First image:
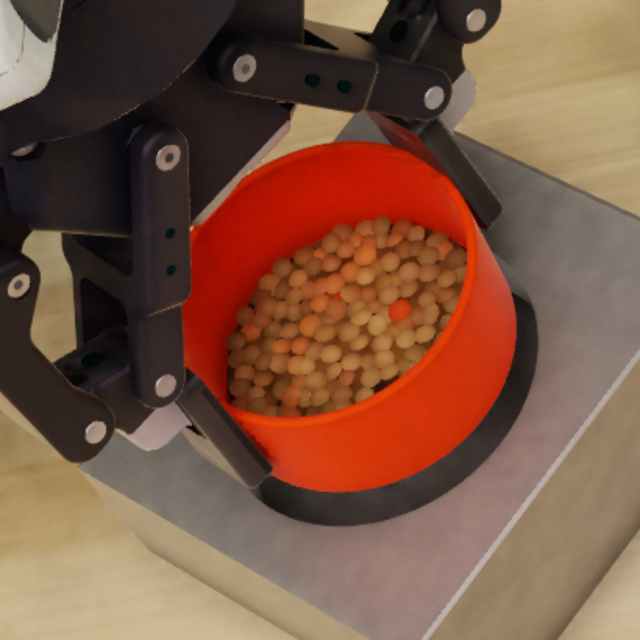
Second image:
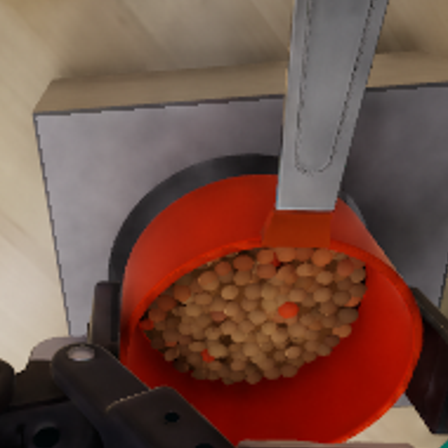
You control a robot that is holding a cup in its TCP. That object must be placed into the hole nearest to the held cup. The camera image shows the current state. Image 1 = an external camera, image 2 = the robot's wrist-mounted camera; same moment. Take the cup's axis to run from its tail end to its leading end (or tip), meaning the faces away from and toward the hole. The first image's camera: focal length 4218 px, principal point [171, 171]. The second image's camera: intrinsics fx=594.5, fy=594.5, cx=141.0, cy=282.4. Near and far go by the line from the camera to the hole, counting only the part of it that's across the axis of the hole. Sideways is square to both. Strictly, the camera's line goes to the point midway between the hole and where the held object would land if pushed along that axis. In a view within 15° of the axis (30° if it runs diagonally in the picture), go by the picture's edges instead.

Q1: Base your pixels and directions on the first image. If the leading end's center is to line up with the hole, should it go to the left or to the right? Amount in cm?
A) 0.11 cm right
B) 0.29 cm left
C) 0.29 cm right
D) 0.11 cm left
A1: D
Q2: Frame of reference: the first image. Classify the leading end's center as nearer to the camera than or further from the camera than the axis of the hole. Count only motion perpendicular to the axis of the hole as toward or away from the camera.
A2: Further
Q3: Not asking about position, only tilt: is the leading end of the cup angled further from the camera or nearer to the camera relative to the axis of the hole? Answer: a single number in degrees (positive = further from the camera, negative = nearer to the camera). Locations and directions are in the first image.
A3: 3
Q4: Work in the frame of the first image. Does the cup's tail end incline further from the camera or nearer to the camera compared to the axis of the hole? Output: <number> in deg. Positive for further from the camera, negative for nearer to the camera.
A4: -3
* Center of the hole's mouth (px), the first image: [376, 375]
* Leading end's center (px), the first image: [366, 354]
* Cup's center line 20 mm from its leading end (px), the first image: [337, 309]
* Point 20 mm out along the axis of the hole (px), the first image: [342, 329]
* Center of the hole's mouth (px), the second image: [238, 280]
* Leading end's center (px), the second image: [247, 287]
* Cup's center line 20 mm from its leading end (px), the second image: [259, 331]
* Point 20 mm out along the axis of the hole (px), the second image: [248, 317]
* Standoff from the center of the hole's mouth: 0.62 cm
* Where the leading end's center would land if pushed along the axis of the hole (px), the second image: [244, 277]
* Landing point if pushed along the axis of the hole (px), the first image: [377, 368]
